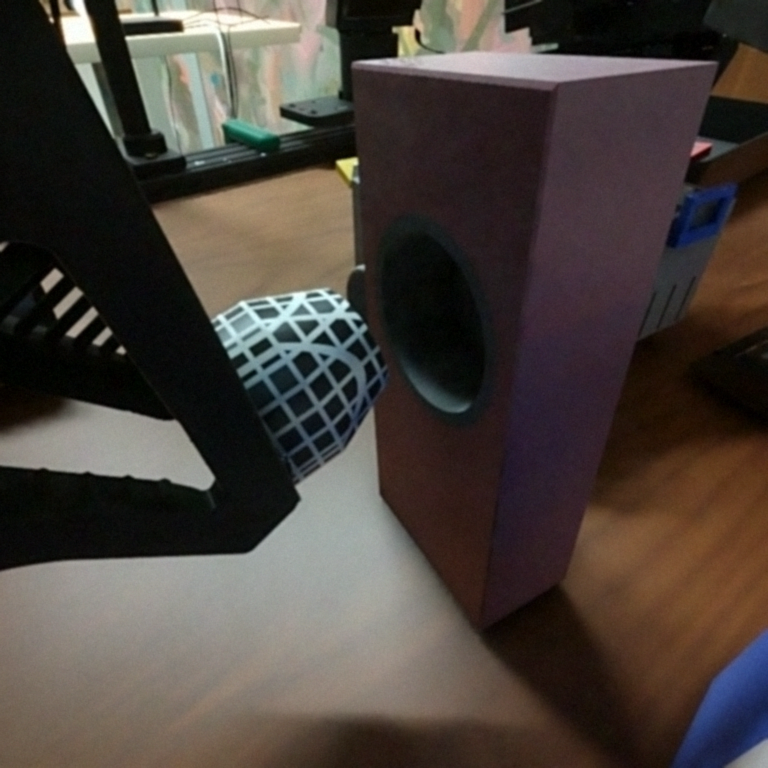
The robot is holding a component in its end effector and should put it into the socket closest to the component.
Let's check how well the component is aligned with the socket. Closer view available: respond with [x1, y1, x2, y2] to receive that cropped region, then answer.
[190, 50, 630, 490]
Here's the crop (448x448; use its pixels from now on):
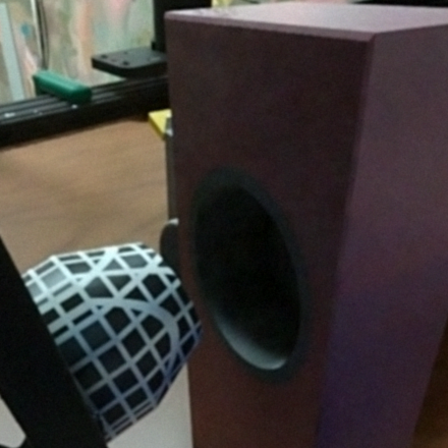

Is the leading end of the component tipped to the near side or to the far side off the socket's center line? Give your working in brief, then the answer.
If it were straight, the component would be seen about 69° from end-on
It's seen about 77° from end-on
Its back end leans 77 - 69 = 8° to the far side, so its leading end points to the near side
Answer: Near side

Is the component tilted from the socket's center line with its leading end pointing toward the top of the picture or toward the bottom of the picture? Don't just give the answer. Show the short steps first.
Leading end at (169, 291)
20 mm back along its center line: (93, 342)
If it were straight, that would be at (83, 318)
The difference has a component of 25.7 px toward the bottom of the picture
At about 4.8 px/mm, that's 25.7 / 4.8 = 5.4 mm
Its back end leans asin(5.4 / 20) = 16° that way, so its leading end points toward the top of the picture
Answer: Up

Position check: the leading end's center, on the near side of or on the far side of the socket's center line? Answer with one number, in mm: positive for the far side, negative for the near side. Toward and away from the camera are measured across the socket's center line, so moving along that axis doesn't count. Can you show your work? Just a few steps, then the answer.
Leading end at (169, 291), socket at (240, 280)
Gap along the axis ≈ 18.2 mm
Pushed straight in, it lands at (239, 269)
Its miss has a component of 1.6 px to the near side
Scale that way ≈ 2.06 px/mm
Offset = 1.6 / 2.06 = 0.8 mm
Answer: -0.8

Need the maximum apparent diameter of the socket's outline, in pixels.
191 px

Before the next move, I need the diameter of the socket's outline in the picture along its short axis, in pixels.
93 px

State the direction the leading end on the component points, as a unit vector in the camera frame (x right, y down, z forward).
[0.80, -0.56, 0.22]

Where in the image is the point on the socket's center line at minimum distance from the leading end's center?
(171, 302)

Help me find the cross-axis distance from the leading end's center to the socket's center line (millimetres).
2.5 mm

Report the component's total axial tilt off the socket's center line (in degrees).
17 degrees
